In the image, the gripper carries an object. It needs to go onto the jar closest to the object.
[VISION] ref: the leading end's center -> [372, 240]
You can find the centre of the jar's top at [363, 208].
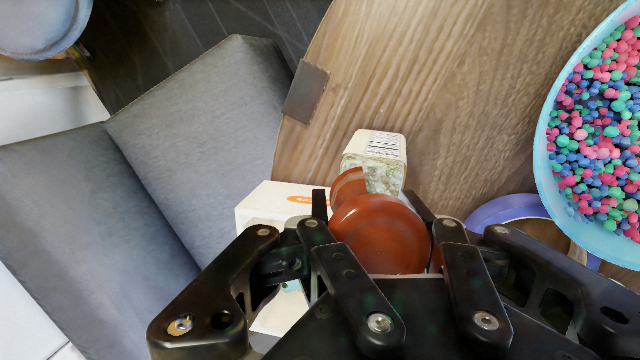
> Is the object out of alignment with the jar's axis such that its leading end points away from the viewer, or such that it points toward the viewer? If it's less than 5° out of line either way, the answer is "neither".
away
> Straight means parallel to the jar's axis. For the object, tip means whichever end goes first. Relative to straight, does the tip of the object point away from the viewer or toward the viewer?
away
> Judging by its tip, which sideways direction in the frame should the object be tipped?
Right
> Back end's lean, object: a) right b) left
a
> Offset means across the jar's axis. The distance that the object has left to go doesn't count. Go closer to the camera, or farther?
Farther.
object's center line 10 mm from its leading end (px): [377, 250]
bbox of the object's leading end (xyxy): [323, 193, 421, 284]
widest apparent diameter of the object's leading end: 100 px
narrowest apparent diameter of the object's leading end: 90 px
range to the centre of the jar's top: 17.9 cm
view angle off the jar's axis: 27.6°
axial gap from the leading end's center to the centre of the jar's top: 36.3 mm
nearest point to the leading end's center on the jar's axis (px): [355, 243]
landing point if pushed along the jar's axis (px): [377, 204]
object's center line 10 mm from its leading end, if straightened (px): [370, 253]
